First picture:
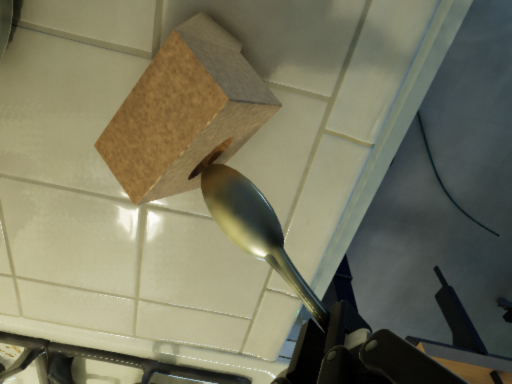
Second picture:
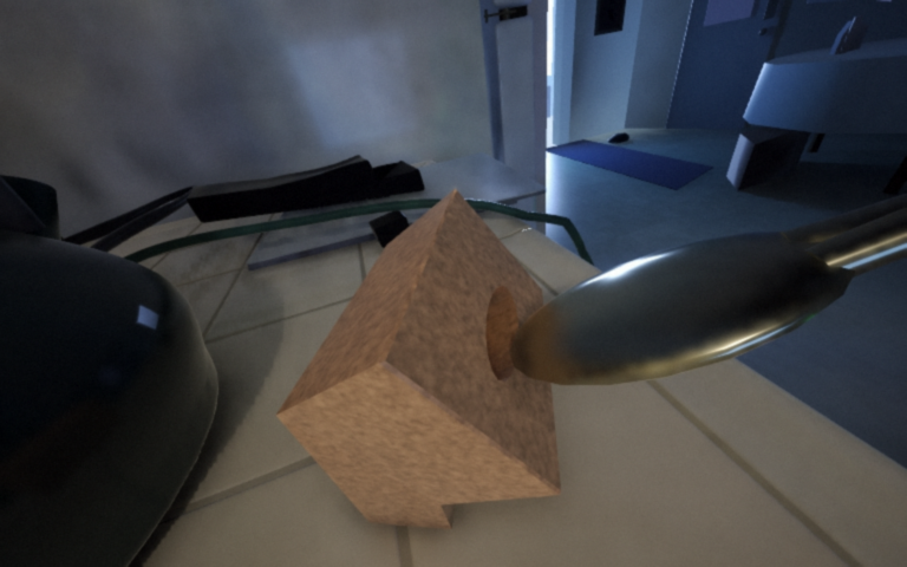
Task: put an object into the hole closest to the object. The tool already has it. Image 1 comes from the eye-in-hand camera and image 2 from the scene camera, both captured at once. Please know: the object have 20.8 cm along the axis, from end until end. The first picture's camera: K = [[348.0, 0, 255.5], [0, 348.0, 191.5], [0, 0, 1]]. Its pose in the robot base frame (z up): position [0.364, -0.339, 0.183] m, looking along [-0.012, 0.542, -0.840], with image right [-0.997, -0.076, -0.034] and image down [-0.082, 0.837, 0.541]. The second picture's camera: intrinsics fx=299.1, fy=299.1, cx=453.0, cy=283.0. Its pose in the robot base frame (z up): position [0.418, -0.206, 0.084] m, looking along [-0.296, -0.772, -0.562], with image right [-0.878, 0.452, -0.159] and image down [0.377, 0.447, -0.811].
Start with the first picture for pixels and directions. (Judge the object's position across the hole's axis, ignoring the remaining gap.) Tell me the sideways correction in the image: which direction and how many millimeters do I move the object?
Right, 4.5 mm
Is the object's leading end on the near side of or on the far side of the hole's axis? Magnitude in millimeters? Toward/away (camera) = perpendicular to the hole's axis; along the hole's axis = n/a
5.9 mm to the far side
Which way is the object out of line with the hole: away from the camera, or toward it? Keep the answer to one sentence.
It is out of line away from the camera.
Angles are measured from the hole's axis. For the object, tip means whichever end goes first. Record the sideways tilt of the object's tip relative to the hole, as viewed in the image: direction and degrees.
Left, 2°
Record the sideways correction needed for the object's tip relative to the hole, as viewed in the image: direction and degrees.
Right, 2°
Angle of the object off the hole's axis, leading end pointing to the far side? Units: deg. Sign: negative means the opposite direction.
-3
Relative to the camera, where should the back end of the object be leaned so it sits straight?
Toward the camera
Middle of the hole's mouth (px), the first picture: (210,159)
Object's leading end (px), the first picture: (205,167)
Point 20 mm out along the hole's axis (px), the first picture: (233,190)
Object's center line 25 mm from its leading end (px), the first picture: (234,204)
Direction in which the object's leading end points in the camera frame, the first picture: [-0.62, -0.78, 0.10]
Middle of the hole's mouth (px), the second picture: (503,326)
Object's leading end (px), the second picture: (509,352)
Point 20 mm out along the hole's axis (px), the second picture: (573,295)
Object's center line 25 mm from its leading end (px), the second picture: (610,318)
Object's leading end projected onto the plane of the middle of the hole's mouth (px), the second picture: (508,352)
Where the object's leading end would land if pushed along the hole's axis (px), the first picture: (205,166)
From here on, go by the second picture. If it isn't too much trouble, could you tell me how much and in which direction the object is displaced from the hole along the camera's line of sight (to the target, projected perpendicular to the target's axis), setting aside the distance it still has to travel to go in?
3.3 mm toward the camera
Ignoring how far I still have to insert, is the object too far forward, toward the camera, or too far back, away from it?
It's too far forward.
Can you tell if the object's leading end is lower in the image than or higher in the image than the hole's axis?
Lower
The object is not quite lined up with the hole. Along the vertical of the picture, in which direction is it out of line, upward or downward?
Downward
